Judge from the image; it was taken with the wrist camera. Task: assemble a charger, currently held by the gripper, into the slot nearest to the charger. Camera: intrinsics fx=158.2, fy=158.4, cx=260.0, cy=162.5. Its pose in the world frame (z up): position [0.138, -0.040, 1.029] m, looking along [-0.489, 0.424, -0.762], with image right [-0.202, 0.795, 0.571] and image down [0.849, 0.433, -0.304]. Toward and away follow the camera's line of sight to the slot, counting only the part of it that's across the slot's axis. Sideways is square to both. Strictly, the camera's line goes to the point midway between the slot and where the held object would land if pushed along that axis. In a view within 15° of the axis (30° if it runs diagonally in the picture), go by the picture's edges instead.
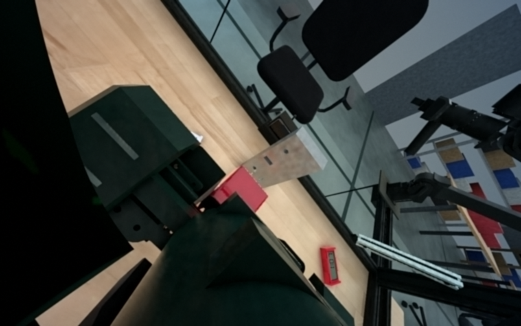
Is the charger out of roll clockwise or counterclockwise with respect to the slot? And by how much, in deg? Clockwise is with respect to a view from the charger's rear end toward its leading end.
Can't tell exactly from this view: somewhere between 10° clockwise and 25° counterclockwise. A closer look or another angle would help.
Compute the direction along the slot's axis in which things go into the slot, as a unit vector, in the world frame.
[-0.90, 0.44, 0.00]
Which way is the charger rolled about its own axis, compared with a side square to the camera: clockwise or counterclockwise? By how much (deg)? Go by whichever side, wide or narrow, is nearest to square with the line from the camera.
Can't tell exactly from this view: somewhere between 44° clockwise and 9° clockwise. A closer look or another angle would help.
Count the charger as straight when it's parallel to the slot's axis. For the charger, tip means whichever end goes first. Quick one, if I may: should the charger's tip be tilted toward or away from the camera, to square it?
Away
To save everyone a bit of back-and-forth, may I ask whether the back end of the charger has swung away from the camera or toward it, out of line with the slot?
Away
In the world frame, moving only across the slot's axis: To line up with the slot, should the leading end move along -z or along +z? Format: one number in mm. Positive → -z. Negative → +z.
3.4
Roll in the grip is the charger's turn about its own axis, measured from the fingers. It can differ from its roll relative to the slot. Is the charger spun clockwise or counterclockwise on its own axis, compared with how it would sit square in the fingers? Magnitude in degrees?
Can't tell exactly from this view: probably between 22° clockwise and 13° counterclockwise. A closer look or another angle would help.
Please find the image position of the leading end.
(258, 174)
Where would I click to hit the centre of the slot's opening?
(268, 160)
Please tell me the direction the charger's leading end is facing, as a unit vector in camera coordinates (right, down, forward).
[0.59, -0.60, 0.54]
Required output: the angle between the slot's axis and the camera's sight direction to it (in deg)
49
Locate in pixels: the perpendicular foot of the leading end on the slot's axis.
(256, 173)
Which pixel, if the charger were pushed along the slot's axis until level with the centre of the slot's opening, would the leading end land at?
(270, 160)
